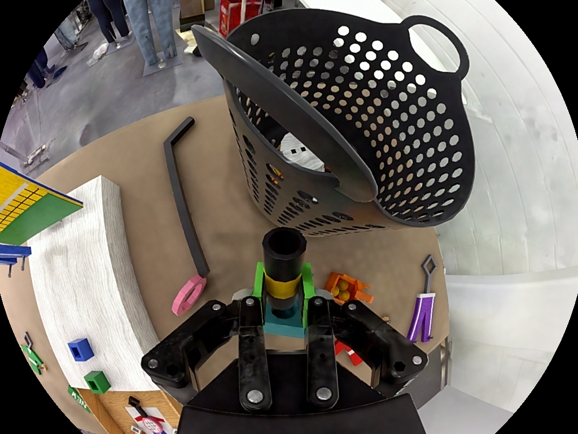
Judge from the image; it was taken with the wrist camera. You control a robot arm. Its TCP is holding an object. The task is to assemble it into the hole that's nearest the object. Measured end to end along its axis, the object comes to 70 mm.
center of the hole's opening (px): x=283, y=306
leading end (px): x=281, y=296
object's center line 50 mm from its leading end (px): x=283, y=262
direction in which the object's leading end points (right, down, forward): [-0.05, 0.75, 0.66]
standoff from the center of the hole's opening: 29.1 mm
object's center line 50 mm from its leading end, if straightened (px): x=283, y=261
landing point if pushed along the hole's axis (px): x=281, y=309
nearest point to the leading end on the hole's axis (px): x=284, y=292
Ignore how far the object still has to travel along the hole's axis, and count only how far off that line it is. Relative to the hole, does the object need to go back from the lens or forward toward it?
Back from the lens, 3.9 mm.
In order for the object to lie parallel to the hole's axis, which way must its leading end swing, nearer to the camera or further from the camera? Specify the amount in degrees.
nearer, 1°
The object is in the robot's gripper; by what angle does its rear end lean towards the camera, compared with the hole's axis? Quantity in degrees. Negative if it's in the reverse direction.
1
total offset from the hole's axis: 4.7 mm
